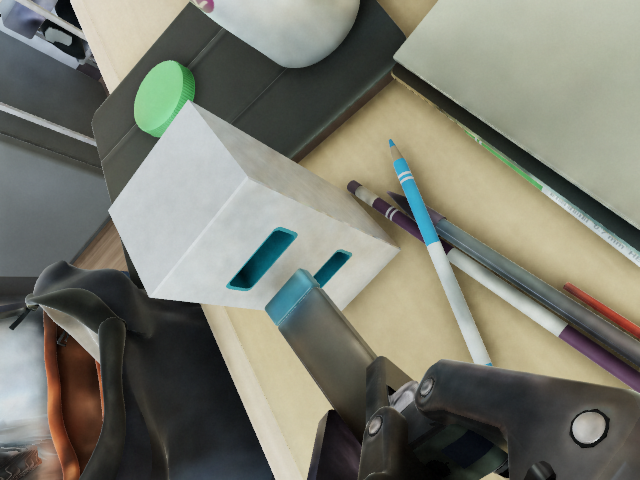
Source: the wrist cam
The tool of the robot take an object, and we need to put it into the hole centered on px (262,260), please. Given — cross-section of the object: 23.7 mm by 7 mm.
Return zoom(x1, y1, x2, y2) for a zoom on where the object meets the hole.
zoom(130, 130, 420, 420)
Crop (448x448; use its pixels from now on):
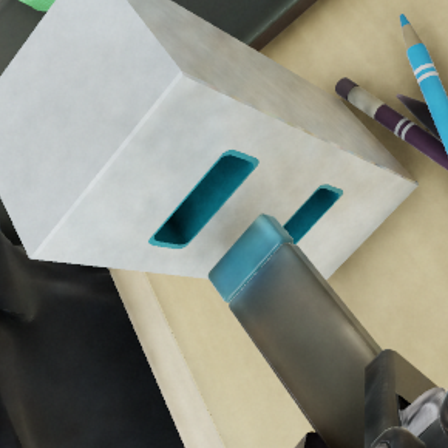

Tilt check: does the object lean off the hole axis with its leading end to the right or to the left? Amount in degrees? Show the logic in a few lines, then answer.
Leading end at [239, 244]
50 mm back along its center line: [355, 398]
If it were straight, that would be at [349, 402]
The difference has a component of 7.3 px to the right
At about 4.42 px/mm, that's 7.3 / 4.42 = 1.7 mm
Its tail end leans asin(1.7 / 50) = 2° that way, so its leading end points to the left
Answer: Left, 2°

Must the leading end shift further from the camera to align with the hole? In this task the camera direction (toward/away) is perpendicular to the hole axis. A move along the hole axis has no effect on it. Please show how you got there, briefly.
Leading end at [239, 244], hole at [204, 201]
Gap along the axis ≈ 6.1 mm
Pushed straight in, it lands at [227, 228]
Its miss has a component of 34.9 px further from the camera
Scale that way ≈ 2.04 px/mm
Offset = 34.9 / 2.04 = 17.1 mm
Answer: No

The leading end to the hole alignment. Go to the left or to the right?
Left

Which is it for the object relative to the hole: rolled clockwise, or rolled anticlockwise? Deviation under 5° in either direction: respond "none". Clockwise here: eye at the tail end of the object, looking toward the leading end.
none

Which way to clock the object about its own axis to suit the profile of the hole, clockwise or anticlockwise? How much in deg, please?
Anticlockwise, 1°

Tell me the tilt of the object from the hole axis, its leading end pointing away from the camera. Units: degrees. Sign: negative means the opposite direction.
0
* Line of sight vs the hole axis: 57°
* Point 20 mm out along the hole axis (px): [244, 260]
